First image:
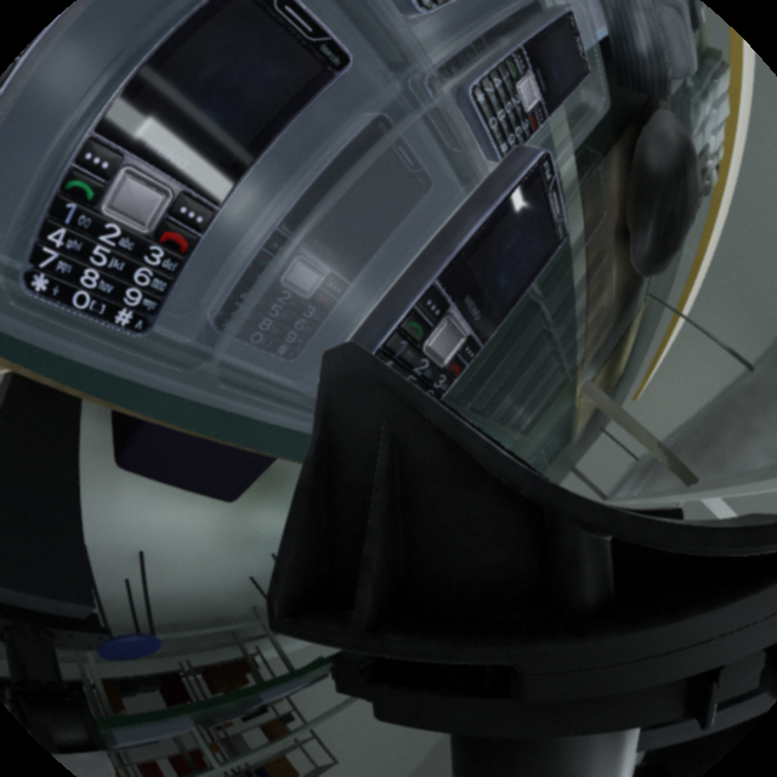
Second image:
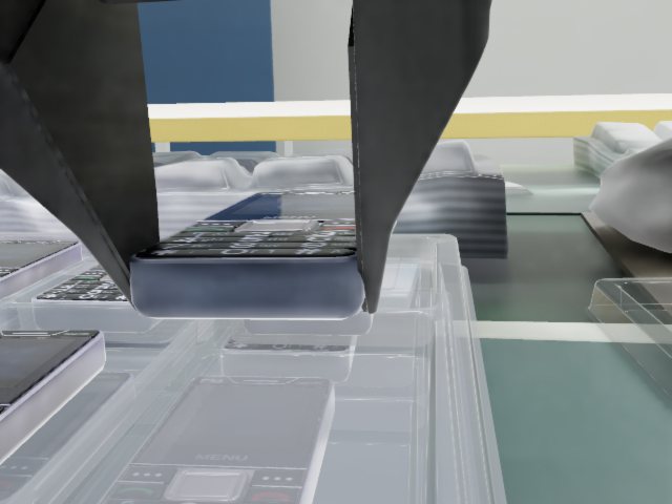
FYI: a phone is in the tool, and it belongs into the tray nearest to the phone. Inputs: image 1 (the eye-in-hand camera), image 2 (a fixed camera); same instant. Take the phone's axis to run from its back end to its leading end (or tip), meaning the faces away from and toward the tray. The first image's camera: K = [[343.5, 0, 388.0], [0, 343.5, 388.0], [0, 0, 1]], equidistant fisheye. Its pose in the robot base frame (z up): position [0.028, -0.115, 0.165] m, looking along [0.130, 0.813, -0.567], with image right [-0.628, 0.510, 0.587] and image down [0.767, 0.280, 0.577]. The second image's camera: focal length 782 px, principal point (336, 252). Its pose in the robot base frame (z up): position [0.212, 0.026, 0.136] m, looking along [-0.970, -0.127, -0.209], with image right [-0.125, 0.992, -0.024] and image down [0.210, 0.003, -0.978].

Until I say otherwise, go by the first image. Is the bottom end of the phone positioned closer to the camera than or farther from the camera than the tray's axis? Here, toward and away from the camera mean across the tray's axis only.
farther
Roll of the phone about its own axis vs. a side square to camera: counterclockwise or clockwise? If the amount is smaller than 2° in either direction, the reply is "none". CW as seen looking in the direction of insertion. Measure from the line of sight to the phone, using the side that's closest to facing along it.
clockwise
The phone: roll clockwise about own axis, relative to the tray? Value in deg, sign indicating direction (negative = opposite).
+1
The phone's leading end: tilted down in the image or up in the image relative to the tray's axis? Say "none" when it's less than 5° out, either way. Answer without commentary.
none
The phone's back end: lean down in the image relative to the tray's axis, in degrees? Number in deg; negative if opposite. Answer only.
-1
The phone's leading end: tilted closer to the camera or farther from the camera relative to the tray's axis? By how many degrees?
0°
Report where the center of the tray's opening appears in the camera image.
(381, 278)
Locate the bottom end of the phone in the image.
(450, 283)
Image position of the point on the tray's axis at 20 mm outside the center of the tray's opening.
(411, 297)
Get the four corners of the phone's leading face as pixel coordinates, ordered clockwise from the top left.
(516, 140), (542, 224), (387, 417), (310, 382)
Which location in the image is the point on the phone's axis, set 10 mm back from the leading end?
(470, 294)
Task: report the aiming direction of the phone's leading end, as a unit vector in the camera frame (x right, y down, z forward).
[-0.59, -0.56, 0.58]
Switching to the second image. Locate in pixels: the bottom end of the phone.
(294, 265)
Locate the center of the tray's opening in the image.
(288, 383)
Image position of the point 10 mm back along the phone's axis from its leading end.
(292, 231)
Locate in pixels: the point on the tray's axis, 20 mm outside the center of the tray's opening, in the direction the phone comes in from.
(285, 313)
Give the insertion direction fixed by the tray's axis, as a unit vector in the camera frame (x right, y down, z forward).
[0.02, 0.98, 0.21]
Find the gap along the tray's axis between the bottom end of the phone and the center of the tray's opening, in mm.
30 mm
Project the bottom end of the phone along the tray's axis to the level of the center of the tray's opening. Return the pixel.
(298, 367)
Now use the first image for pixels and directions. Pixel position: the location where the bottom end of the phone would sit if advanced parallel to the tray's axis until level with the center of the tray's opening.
(401, 256)
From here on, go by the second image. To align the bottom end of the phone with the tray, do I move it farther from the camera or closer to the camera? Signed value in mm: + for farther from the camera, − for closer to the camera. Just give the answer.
-12
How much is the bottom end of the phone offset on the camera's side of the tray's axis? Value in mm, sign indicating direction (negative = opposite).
-12
